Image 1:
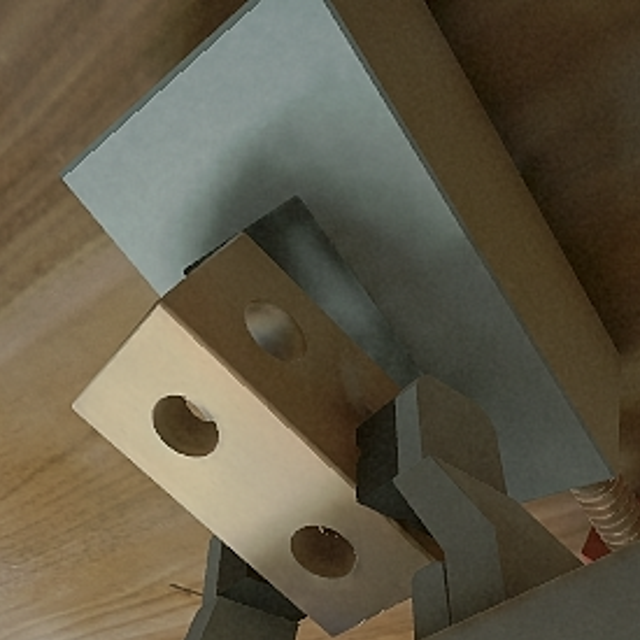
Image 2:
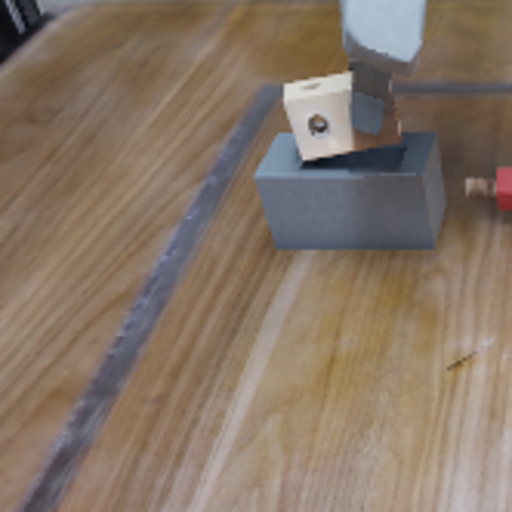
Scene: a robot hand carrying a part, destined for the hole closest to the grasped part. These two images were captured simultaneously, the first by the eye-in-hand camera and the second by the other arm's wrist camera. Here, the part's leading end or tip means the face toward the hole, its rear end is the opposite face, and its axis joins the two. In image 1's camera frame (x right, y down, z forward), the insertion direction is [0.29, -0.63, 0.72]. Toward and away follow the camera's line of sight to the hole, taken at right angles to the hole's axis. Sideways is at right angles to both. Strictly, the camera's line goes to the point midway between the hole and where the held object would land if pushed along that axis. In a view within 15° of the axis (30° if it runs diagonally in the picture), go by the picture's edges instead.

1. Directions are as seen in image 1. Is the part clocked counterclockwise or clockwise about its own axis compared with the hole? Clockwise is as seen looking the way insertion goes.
Counterclockwise

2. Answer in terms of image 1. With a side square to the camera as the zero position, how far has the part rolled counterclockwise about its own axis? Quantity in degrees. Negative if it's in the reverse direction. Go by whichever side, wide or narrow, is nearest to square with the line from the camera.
-14

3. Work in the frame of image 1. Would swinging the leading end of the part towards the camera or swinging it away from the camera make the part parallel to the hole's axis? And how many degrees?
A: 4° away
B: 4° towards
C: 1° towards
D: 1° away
B

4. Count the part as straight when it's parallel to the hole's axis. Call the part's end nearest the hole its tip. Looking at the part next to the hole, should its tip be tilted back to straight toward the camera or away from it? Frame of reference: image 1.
Its tip should be tilted back toward the camera.

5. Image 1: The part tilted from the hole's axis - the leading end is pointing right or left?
Right

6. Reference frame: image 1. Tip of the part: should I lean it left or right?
Left.

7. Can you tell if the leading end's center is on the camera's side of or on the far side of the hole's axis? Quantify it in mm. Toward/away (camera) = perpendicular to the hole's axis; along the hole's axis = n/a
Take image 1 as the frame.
2.2 mm to the far side

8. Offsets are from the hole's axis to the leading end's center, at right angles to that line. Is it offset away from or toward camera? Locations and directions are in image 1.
Away
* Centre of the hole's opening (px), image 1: [333, 364]
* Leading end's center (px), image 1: [316, 396]
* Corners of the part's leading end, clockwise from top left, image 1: [243, 228], [481, 467], [376, 532], [158, 328]
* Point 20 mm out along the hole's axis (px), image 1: [300, 426]
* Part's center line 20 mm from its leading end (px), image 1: [278, 456]
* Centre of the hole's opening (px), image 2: [354, 157]
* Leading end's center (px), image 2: [352, 143]
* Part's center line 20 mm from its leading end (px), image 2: [341, 103]
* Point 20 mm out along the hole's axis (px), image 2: [345, 119]
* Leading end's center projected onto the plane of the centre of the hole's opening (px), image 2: [355, 158]
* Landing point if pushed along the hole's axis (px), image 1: [329, 372]

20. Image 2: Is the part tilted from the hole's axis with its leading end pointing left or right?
Right

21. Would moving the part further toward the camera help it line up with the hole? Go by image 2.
No
